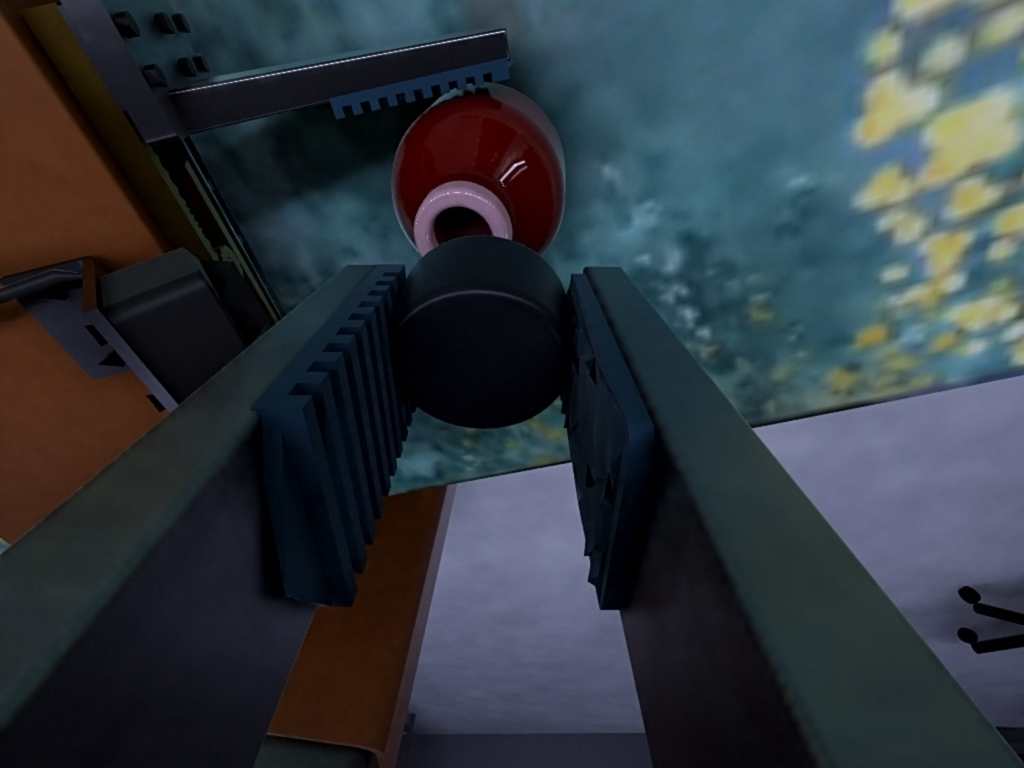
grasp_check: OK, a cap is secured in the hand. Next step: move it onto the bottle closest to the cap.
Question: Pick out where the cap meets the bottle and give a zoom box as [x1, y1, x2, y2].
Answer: [410, 70, 740, 400]
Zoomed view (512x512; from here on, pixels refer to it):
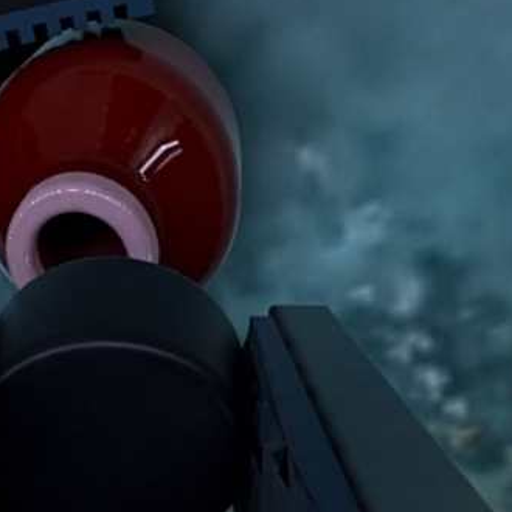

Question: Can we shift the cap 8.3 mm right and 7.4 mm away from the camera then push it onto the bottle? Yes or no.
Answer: No. That move goes the wrong way. Swing the cap's back end 4.7° left, pivoting on its leading end. Move the cap 8.3 mm left and 7.4 mm away from the camera. Then slide it straight on.
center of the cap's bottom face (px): (116, 376)
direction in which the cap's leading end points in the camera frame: [0.01, -0.67, 0.75]
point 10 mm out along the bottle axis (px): (65, 296)

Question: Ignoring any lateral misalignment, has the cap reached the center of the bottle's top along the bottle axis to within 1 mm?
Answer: no
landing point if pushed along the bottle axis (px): (150, 238)
